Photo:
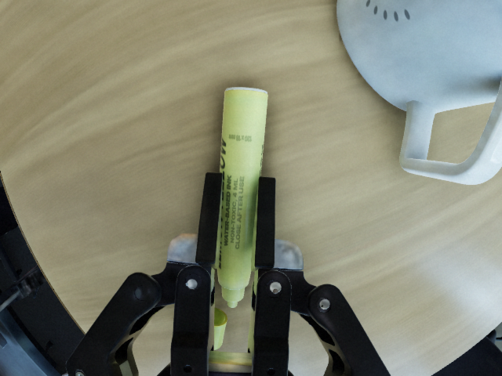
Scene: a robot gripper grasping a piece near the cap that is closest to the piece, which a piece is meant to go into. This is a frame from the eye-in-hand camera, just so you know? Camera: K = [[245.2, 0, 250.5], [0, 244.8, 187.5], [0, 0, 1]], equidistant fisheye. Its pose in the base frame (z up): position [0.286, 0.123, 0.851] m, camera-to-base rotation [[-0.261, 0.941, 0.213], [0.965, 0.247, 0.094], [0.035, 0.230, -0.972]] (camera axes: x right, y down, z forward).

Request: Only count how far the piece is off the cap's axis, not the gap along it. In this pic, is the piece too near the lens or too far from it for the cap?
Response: Too far
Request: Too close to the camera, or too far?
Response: Too far.
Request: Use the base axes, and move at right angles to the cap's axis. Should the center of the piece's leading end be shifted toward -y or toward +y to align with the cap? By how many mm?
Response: 8.6 mm -y
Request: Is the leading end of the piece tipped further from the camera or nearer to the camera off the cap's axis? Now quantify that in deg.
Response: 3° further
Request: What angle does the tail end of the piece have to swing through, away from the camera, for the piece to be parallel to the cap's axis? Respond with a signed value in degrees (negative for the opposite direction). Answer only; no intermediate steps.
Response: 3
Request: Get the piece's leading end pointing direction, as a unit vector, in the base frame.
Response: [0.98, 0.19, -0.02]
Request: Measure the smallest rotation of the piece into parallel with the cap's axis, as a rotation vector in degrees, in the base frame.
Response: [0, -1, -11]
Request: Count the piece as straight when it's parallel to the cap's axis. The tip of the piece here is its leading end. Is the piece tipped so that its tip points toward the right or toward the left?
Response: Its tip points toward the right.
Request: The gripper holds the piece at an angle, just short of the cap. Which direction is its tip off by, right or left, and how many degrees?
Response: Right, 11 degrees
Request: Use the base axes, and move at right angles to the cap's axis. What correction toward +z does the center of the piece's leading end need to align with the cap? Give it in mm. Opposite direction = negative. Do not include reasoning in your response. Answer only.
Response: 1.5
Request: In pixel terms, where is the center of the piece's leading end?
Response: [232, 307]
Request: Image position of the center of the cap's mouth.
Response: [214, 316]
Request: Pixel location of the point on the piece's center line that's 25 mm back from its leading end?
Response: [234, 271]
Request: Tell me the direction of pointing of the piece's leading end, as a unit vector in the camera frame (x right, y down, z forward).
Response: [-0.08, 0.97, 0.25]
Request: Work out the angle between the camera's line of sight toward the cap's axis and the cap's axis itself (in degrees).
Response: 46
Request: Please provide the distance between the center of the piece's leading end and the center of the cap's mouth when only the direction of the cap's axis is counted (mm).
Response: 8.4
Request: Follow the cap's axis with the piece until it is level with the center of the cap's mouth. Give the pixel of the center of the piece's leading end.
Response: [228, 317]
